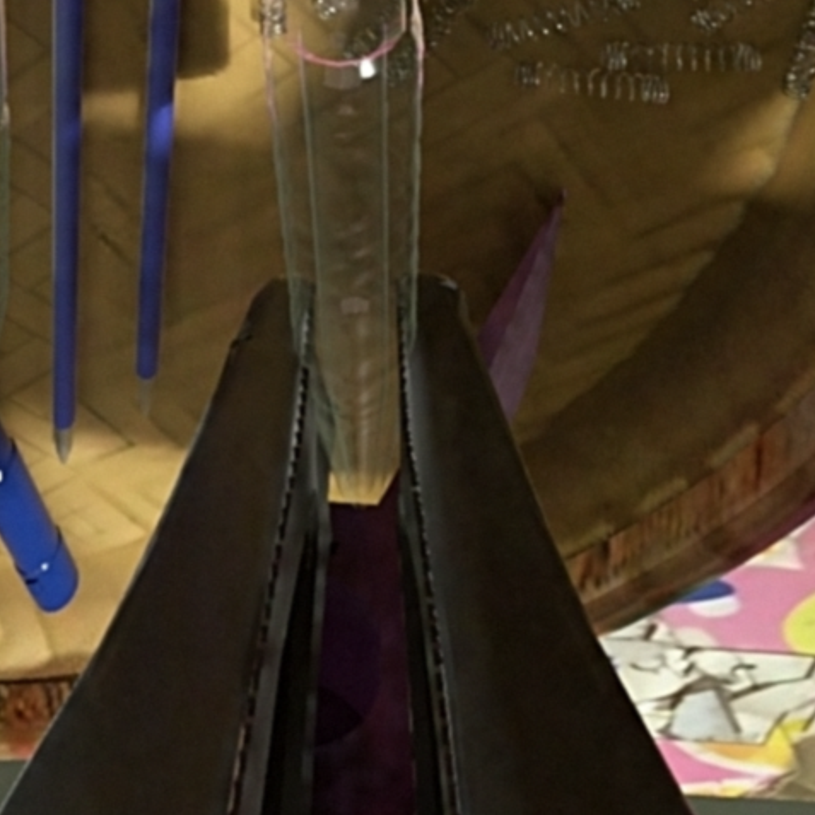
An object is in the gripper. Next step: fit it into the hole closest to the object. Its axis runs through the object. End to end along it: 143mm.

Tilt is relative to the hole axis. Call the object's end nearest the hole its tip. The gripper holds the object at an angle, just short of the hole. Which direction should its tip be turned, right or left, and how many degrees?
Left, 3.2 degrees
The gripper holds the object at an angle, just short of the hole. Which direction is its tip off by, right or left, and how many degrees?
Right, 3.2 degrees
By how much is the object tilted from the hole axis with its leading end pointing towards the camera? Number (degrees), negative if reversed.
1.1
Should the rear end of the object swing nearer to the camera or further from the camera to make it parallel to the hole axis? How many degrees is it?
nearer, 1.1°
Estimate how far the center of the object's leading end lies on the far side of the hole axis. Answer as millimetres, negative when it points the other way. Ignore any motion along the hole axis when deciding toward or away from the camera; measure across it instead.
9
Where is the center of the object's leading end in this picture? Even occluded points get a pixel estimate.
[361, 483]
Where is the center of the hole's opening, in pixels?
[317, 655]
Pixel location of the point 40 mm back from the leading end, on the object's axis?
[350, 144]
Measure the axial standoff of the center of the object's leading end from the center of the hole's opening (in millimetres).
7 mm
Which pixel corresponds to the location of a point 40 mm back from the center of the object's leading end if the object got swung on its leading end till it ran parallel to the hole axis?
[382, 154]
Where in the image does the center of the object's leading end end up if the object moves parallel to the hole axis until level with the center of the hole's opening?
[358, 527]
